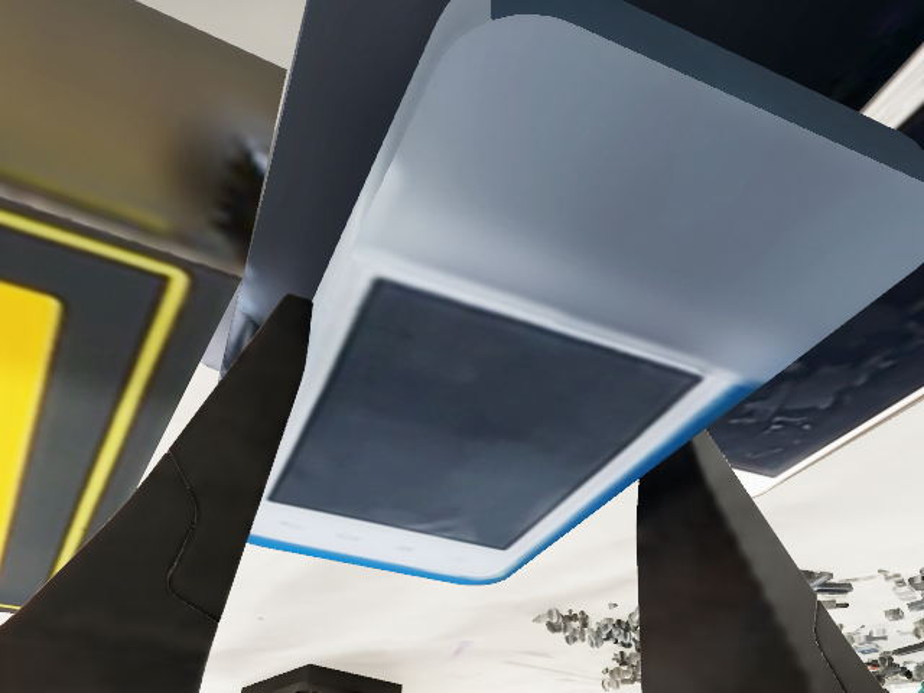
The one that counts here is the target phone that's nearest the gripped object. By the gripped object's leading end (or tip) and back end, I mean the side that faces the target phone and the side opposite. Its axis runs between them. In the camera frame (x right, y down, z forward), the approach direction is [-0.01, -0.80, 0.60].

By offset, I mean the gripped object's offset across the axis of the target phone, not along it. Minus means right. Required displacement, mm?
-1.7 mm

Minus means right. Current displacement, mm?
1.7 mm

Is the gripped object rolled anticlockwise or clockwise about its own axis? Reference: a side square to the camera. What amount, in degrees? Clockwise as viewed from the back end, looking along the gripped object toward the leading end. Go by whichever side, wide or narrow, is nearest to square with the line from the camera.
clockwise, 25°

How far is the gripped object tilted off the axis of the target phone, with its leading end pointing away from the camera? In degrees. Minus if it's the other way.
1

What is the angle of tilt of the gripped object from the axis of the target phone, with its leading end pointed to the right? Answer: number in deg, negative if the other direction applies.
2

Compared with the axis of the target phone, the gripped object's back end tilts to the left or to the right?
left

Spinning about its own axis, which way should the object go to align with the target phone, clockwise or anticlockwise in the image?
It should go anticlockwise.

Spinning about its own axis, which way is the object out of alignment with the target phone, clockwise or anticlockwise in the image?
It's out clockwise.

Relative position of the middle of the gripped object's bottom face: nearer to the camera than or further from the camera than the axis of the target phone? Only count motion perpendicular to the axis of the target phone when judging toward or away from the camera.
further

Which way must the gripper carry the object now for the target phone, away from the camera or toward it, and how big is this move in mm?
Toward the camera, 9.5 mm.
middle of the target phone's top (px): [494, 250]
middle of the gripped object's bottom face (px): [488, 371]
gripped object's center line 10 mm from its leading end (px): [488, 423]
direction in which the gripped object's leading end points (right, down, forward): [0.03, -0.79, 0.62]
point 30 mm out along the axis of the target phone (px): [501, 402]
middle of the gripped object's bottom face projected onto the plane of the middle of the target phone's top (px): [485, 288]
